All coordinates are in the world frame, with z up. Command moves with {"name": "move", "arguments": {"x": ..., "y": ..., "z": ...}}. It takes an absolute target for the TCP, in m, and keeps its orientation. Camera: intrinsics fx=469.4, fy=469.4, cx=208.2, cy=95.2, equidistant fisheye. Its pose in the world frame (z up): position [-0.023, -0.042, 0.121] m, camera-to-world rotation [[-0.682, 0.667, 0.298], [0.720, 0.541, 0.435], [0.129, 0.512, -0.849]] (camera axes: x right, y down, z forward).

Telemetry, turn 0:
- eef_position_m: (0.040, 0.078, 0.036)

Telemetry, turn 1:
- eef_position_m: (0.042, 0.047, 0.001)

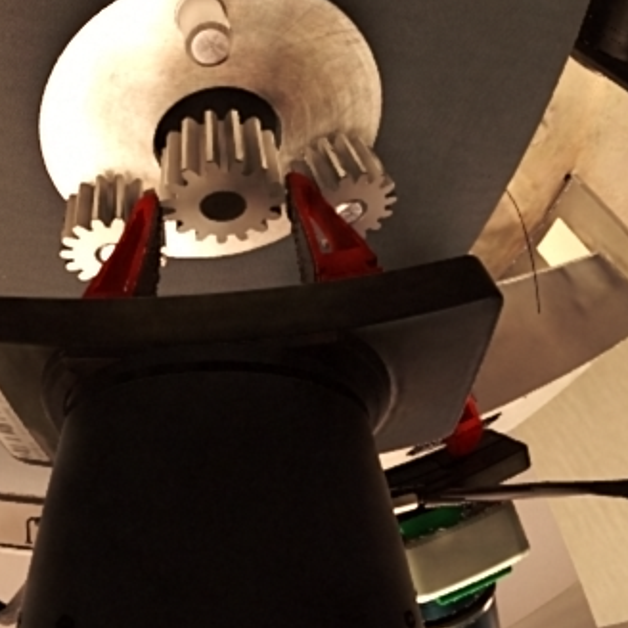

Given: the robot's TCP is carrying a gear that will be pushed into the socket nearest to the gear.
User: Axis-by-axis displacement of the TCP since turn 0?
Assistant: (0.002, -0.031, -0.035)

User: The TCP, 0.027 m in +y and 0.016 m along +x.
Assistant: {"name": "move", "arguments": {"x": 0.058, "y": 0.074, "z": 0.001}}

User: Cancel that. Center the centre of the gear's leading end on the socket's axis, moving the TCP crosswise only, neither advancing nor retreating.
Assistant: {"name": "move", "arguments": {"x": 0.043, "y": 0.049, "z": 0.001}}
